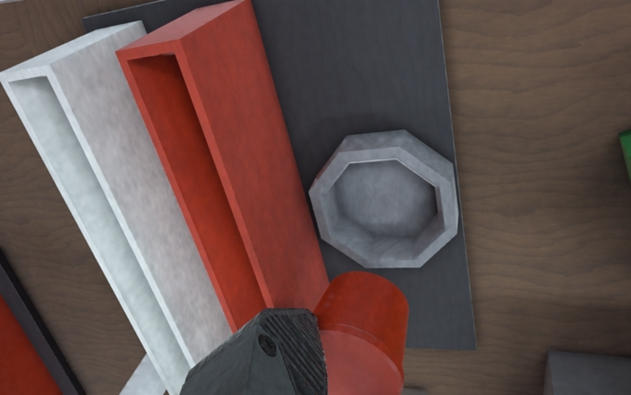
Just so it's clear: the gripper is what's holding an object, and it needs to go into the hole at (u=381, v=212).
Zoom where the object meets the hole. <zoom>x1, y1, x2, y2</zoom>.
<zoom>120, 25, 490, 395</zoom>
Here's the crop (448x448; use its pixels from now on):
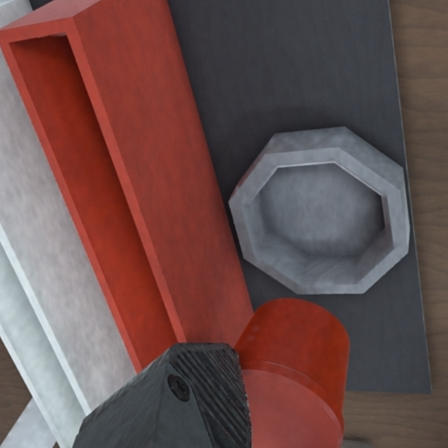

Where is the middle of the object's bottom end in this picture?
(299, 335)

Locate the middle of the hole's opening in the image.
(316, 227)

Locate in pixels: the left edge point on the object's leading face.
(251, 319)

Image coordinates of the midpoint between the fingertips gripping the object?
(267, 397)

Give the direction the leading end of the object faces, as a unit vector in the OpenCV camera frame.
[0.32, -0.56, 0.77]

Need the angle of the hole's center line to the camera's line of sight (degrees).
35°

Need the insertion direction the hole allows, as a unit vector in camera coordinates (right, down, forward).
[0.26, -0.53, 0.81]

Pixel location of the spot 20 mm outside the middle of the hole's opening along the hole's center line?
(305, 265)

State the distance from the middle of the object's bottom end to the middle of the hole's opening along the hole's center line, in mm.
18.1 mm

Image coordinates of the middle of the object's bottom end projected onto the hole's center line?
(306, 261)

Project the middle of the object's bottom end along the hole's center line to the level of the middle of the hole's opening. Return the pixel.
(309, 299)

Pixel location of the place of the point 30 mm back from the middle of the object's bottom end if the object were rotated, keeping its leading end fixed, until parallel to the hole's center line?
(280, 409)

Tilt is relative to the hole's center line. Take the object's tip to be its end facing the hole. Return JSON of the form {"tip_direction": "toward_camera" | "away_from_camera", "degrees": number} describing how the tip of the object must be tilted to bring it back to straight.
{"tip_direction": "away_from_camera", "degrees": 3}

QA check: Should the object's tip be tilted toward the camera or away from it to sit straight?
The tip should be tilted 3° away from the camera.

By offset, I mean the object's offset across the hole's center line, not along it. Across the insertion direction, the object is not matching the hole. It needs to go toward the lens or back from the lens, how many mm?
Toward the lens, 29.5 mm.

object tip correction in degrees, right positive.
-3

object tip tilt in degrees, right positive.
3

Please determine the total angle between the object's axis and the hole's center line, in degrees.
4°
